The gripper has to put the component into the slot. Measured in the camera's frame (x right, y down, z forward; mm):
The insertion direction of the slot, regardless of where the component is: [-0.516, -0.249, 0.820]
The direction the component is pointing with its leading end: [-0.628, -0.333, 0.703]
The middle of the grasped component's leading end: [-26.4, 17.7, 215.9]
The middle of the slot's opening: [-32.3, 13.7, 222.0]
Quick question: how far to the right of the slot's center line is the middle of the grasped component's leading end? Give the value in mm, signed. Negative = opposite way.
2
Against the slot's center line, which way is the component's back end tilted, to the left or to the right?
right
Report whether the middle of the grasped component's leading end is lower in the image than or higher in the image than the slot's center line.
lower
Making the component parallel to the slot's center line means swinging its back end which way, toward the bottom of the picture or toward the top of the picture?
up
